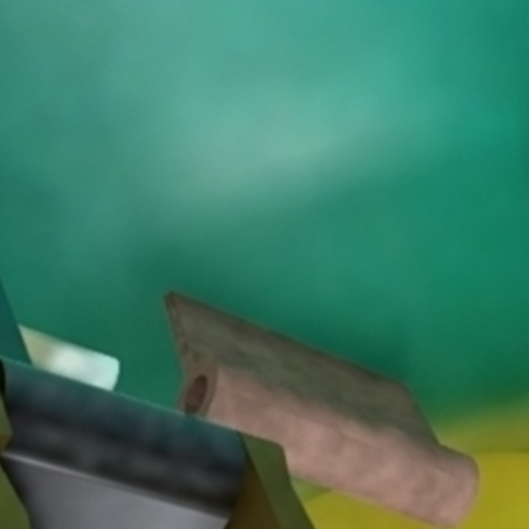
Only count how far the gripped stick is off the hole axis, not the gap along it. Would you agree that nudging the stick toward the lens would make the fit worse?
Yes
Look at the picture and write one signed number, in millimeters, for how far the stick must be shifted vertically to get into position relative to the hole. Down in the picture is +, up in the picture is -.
-1.9 mm
